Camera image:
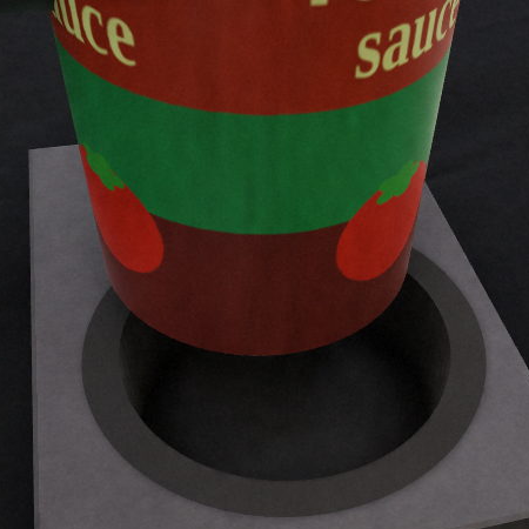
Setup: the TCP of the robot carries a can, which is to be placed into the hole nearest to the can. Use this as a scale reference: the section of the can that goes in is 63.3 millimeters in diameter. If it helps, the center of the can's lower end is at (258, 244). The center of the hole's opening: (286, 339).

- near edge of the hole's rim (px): (292, 480)
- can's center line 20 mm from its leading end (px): (258, 163)
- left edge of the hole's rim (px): (119, 342)
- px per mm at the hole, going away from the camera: 3.6
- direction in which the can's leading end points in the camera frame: [-0.06, 0.63, 0.77]
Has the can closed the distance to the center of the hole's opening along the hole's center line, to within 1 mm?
no
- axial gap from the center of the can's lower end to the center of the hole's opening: 8.3 mm
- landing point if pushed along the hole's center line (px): (260, 273)
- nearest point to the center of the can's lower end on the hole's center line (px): (286, 310)
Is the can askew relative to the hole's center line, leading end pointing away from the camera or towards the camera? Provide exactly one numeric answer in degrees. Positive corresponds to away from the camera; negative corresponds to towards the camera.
0
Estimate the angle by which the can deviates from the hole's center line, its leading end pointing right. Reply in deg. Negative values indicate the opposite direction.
-1
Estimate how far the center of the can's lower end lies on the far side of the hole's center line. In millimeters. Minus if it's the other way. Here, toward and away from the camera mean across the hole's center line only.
19.7
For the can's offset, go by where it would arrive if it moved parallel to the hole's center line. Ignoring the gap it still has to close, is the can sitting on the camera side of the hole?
No
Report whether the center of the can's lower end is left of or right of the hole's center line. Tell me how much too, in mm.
5.3 mm left
